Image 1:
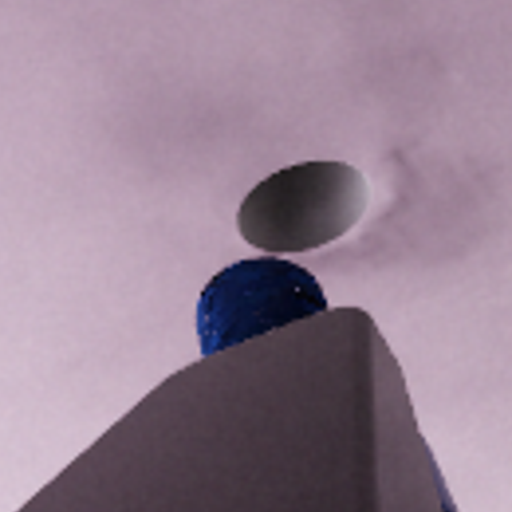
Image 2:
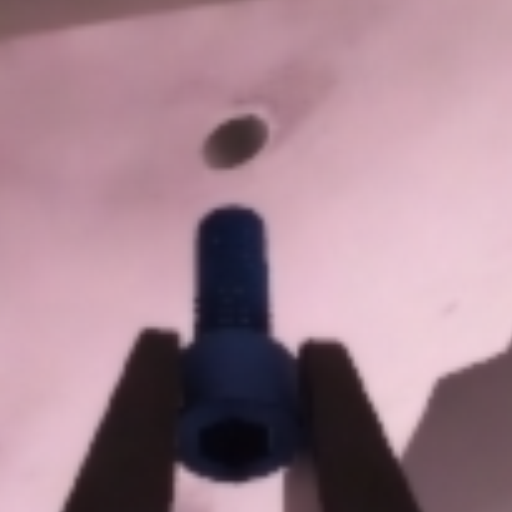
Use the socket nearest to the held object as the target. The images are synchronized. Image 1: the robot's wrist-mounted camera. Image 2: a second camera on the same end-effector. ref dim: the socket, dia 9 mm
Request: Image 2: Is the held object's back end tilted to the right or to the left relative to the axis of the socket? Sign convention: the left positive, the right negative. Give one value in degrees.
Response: 19

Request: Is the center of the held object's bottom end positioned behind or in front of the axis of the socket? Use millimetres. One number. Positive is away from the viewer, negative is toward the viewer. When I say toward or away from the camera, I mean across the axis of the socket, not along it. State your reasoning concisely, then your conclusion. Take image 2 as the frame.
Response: Image 2: leading end at (231, 228), socket at (235, 143)
Image 1: leading end at (259, 311), socket at (304, 209)
Let g be the gap along the axis, d the offset away from image 2's camera, and s the offset to the right in image 2
s ≈ -5.6 mm
In image 2 it looks 8.0 mm out along the axis: 0.8 g + 0.6 d + 0.02 s = 8.0
In image 1 it looks -4.6 mm across the axis (right is positive): -0.78 d + 0.63 s = -4.6
Solving: g = 9.1 mm, d = 1.4 mm
Answer: 1.4

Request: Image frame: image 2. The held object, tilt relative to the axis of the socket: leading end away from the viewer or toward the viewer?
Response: away
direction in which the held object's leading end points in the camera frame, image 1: [-0.12, -0.48, 0.87]
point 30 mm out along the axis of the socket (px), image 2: (360, 346)
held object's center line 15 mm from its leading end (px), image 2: (233, 330)
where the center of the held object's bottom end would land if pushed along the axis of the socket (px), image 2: (200, 173)
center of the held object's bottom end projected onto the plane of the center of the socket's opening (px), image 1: (226, 202)

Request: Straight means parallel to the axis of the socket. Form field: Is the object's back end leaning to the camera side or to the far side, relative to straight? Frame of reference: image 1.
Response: The back end leans 26° to the camera side.

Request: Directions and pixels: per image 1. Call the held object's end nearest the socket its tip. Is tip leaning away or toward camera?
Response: away
